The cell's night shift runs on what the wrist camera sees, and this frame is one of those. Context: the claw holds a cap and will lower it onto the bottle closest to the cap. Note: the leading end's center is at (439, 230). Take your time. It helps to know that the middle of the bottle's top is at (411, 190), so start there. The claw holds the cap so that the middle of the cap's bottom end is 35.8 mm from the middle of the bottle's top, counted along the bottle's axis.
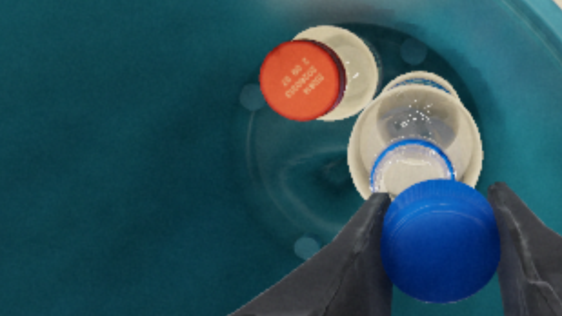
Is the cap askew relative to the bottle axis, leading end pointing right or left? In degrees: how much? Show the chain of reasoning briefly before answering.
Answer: Leading end at (439, 230)
10 mm back along its center line: (440, 249)
If it were straight, that would be at (440, 244)
The difference has a component of 0.0 px right
At about 4.02 px/mm, that's 0.0 / 4.02 = 0.0 mm
Its back end leans asin(0.0 / 10) = 0° that way
Answer: 0°
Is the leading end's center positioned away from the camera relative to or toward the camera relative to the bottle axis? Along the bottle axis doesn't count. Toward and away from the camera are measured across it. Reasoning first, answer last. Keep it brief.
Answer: Leading end at (439, 230), bottle at (411, 190)
Gap along the axis ≈ 35.8 mm
Pushed straight on, it lands at (436, 194)
Its miss has a component of 3.5 px away from the camera
Scale that way ≈ 2.86 px/mm
Offset = 3.5 / 2.86 = 1.2 mm
Answer: away
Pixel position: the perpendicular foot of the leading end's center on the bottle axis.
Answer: (407, 226)
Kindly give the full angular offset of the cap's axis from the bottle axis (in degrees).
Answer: 8°
